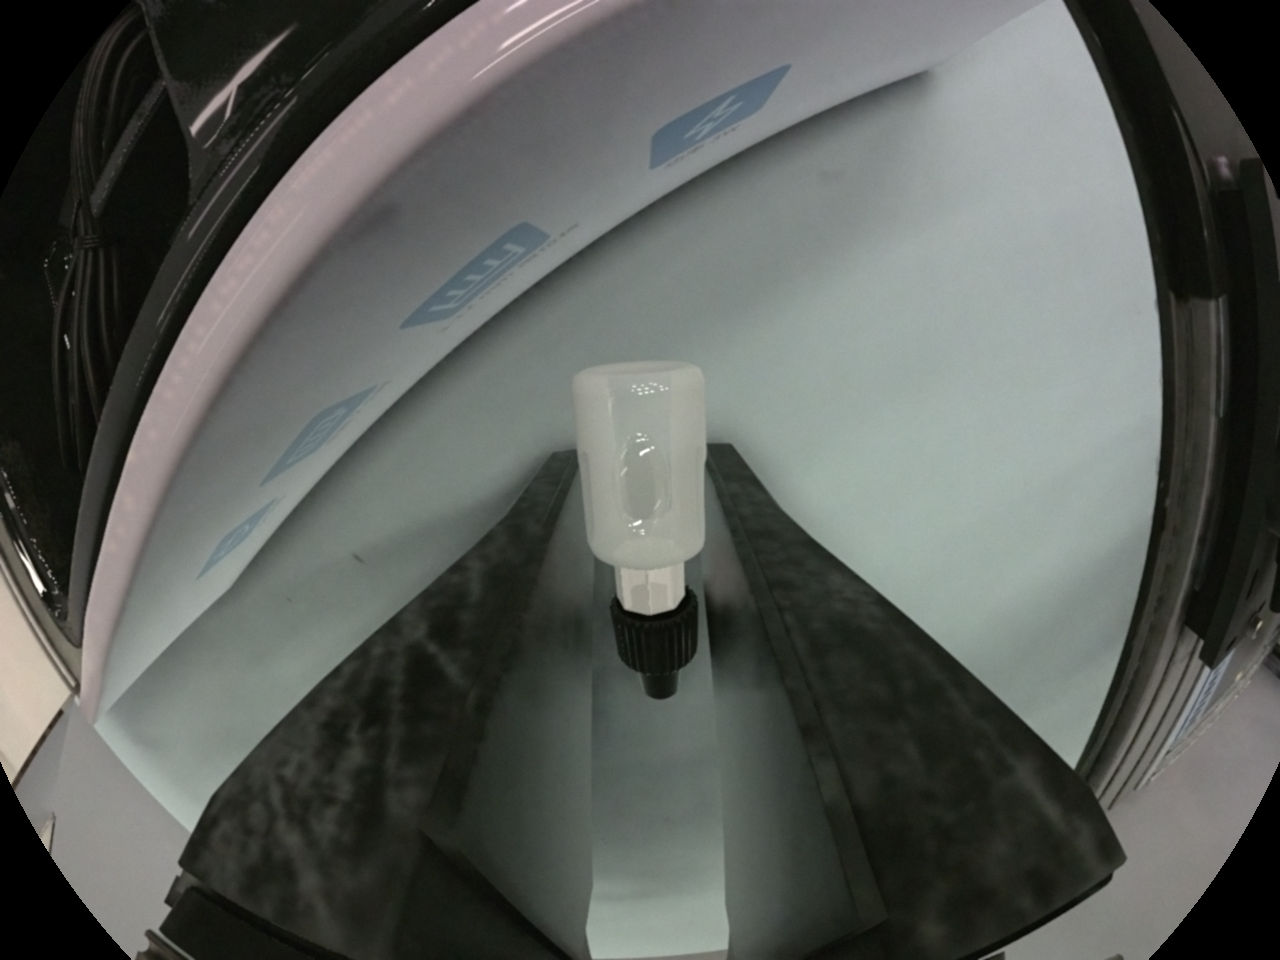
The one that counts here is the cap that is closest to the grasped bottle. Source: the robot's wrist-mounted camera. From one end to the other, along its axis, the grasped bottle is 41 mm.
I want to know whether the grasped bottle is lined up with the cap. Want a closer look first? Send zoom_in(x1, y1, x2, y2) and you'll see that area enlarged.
zoom_in(450, 380, 800, 730)
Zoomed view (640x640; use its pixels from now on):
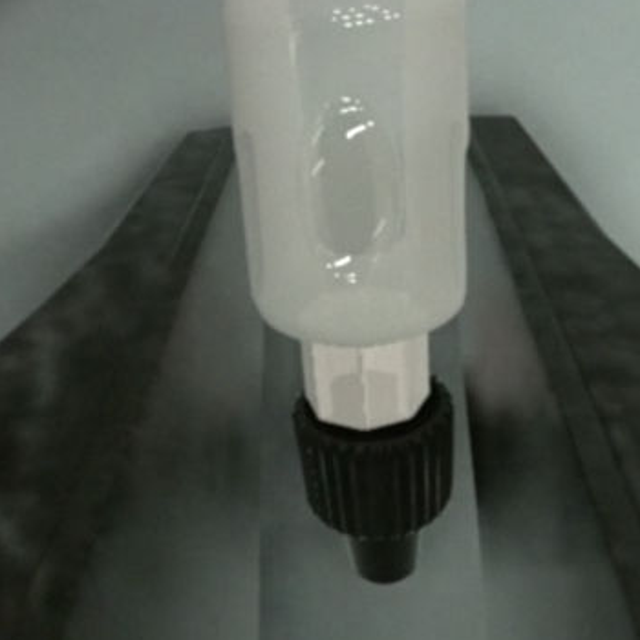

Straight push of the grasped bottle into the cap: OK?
Yes. It's lined up and straight, so push it straight in.
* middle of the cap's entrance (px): (372, 401)
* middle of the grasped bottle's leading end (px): (367, 394)
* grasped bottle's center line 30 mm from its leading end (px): (349, 100)
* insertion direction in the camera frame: [0.08, 0.94, 0.34]
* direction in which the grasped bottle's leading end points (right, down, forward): [0.06, 0.94, 0.33]

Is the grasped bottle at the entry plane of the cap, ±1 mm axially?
yes
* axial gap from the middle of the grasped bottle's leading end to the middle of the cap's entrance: 0.7 mm
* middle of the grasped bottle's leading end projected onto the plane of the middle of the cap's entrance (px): (367, 399)
